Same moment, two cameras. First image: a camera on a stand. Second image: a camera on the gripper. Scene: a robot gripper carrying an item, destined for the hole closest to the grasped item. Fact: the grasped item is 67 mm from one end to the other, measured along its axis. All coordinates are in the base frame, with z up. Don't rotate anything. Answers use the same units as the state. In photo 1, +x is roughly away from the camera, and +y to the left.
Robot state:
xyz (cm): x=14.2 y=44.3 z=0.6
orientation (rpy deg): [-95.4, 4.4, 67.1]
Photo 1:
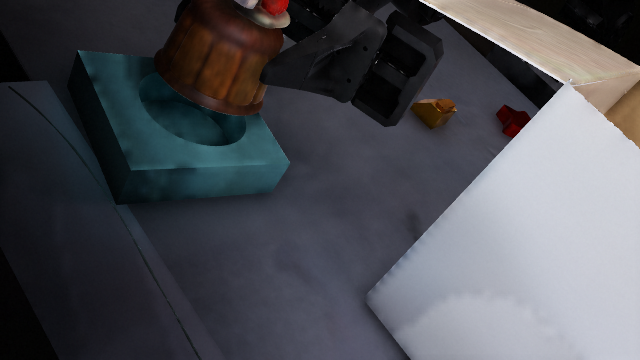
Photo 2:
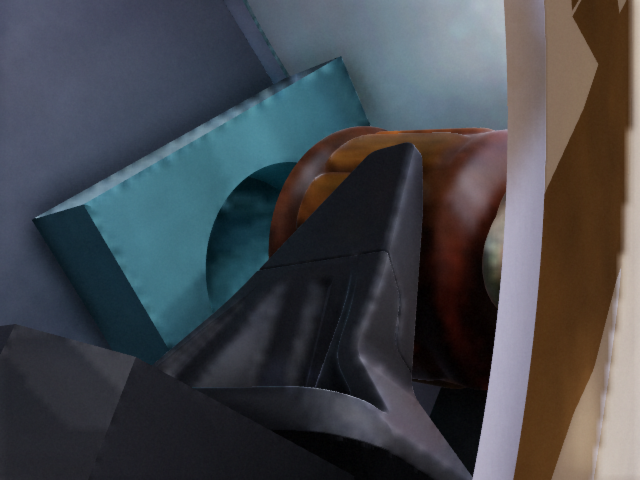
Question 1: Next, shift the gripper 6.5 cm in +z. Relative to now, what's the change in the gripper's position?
x=0.0 y=0.0 z=6.5

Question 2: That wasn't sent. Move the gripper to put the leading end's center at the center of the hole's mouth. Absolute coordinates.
x=14.7 y=44.4 z=-1.6
